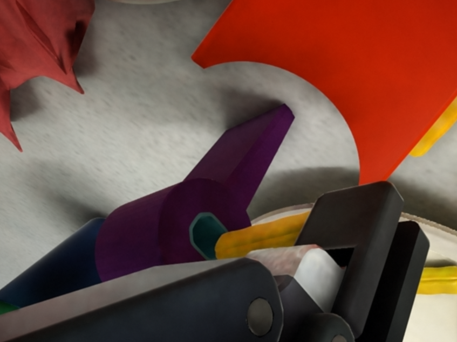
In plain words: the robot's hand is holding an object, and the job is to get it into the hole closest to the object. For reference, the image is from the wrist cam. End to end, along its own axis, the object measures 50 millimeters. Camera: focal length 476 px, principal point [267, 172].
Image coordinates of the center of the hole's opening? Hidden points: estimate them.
[210, 237]

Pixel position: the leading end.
[226, 254]

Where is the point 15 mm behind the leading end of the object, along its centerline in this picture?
[263, 245]

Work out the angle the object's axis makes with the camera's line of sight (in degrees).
46

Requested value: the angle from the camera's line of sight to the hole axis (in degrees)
40

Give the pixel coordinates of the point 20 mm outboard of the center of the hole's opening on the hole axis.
[254, 226]

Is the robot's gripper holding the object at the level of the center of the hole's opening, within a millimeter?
No

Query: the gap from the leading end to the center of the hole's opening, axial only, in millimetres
6

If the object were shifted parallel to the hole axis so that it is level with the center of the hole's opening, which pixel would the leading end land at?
[213, 257]

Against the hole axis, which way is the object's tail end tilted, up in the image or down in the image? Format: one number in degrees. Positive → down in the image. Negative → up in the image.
-1

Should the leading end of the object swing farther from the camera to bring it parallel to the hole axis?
Yes

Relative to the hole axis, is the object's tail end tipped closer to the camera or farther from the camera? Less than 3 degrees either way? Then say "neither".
Farther

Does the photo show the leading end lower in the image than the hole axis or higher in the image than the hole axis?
Lower

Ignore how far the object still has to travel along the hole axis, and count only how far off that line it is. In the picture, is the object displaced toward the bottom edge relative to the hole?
Yes
